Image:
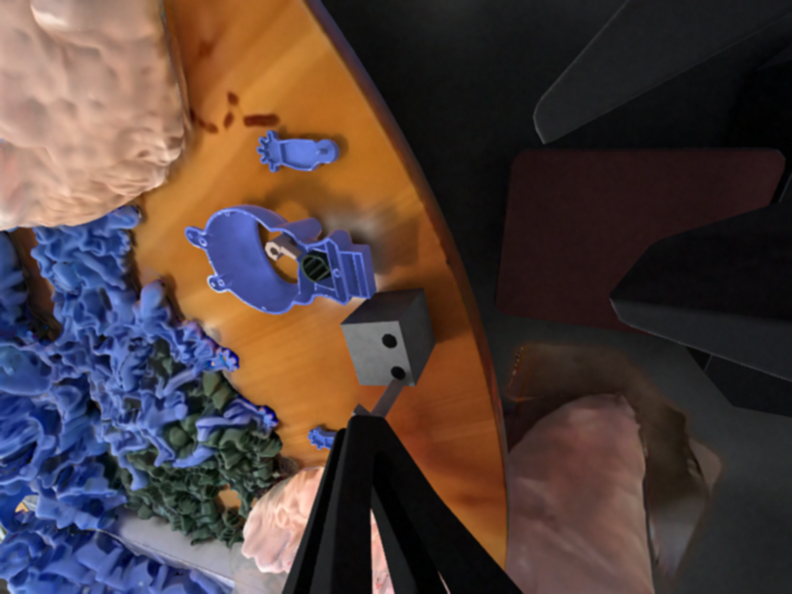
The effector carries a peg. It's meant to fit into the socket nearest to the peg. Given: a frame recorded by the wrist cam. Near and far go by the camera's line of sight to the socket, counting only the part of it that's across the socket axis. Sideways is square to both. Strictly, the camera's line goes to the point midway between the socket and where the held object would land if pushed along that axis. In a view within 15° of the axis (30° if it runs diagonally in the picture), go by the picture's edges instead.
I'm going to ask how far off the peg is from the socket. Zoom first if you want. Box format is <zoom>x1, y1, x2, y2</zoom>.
<zoom>340, 340, 450, 450</zoom>
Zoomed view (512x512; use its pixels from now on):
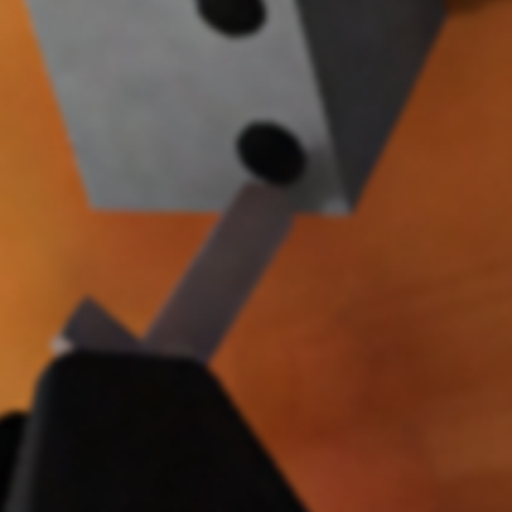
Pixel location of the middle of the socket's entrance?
(271, 152)
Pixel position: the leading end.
(265, 207)
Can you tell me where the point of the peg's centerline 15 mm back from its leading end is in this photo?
(203, 305)
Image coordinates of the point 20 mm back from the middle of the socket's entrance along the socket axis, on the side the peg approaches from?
(194, 284)
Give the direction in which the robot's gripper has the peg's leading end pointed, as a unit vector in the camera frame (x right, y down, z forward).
[0.38, -0.38, 0.85]
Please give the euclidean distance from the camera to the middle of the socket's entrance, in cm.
16.2 cm
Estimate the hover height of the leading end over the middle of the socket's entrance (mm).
3
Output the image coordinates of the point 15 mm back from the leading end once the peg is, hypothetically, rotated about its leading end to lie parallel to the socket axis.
(208, 308)
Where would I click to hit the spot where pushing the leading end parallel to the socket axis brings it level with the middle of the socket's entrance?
(277, 186)
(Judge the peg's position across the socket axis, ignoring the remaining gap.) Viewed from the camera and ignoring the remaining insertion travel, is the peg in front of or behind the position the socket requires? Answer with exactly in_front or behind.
behind
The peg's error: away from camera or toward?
Away from the camera.
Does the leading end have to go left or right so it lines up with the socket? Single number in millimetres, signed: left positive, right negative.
2
